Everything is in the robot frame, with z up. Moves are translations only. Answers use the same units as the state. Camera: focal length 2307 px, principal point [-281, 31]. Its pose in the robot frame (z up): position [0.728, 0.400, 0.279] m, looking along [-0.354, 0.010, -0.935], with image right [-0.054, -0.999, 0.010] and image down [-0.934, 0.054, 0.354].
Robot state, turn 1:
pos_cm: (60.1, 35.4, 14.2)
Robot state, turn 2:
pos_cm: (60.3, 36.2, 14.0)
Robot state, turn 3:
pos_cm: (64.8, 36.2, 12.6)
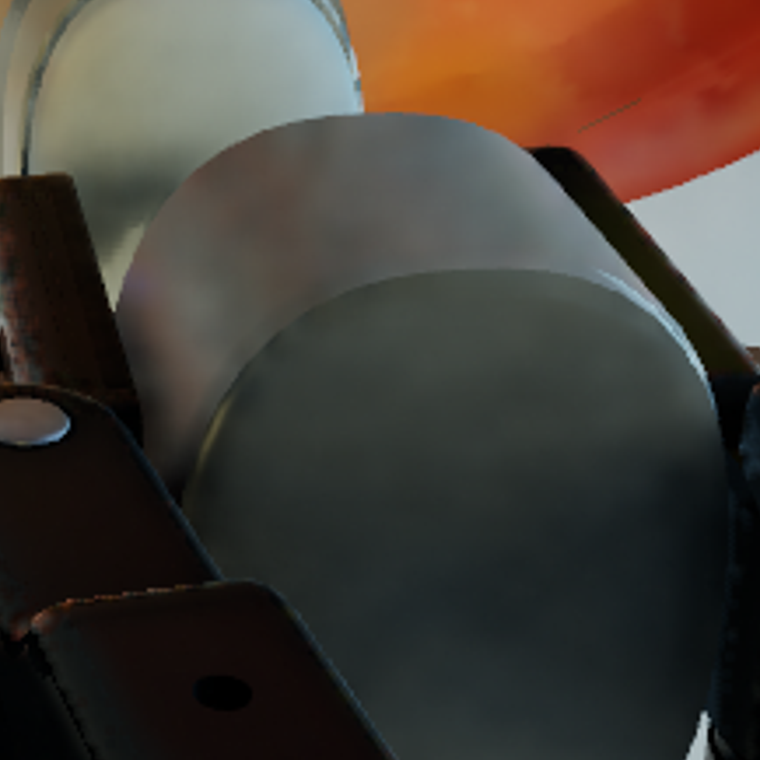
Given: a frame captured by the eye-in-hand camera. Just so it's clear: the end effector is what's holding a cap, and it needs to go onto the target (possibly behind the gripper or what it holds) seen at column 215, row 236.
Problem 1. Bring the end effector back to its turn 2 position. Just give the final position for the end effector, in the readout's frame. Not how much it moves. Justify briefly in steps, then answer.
Now at (64.8, 36.2, 12.6)
Move by (-4.5, 0.0, 1.4)
x: 64.8 - 4.5 = 60.3
y: 36.2 + 0.0 = 36.2
z: 12.6 + 1.4 = 14.0
Answer: (60.3, 36.2, 14.0)

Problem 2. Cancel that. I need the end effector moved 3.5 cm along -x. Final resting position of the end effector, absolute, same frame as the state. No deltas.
(61.3, 36.2, 12.6)
